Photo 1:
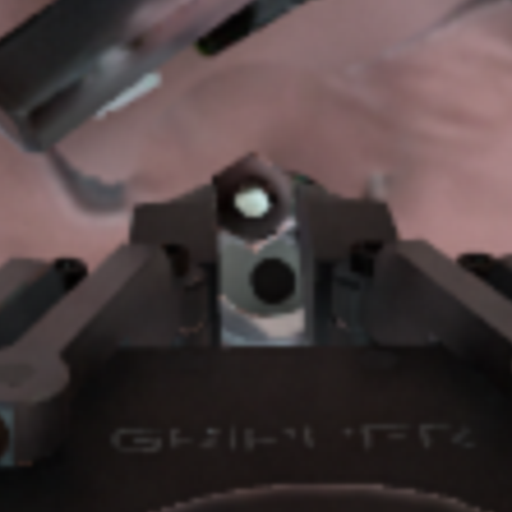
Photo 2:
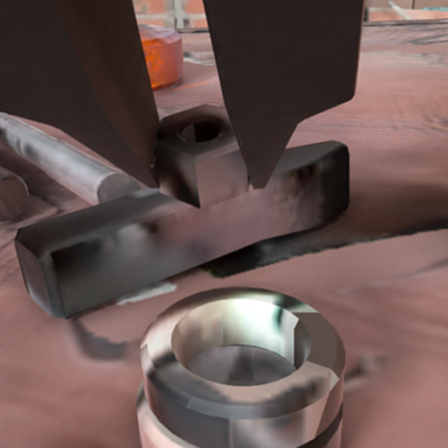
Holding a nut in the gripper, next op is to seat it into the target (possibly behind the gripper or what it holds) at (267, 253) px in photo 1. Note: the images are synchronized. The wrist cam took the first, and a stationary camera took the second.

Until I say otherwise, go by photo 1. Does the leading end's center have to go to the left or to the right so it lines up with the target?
right
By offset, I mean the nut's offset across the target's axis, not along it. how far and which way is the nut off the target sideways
3.6 mm left
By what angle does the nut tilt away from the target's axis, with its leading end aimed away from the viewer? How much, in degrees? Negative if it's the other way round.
15
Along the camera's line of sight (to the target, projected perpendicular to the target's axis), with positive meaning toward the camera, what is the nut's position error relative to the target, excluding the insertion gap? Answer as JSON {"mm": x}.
{"mm": 4.1}
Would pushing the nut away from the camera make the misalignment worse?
No
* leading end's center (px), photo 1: (252,205)
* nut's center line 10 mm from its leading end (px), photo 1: (253,198)
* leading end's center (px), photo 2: (206,180)
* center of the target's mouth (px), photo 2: (240,338)
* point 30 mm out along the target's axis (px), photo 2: (235,193)
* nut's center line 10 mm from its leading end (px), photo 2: (200,128)
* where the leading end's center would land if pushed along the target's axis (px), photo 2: (216,349)
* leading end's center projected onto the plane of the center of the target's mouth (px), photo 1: (247,271)
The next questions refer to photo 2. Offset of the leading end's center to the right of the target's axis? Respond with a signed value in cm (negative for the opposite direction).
-0.45
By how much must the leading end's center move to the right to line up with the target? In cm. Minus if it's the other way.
0.45
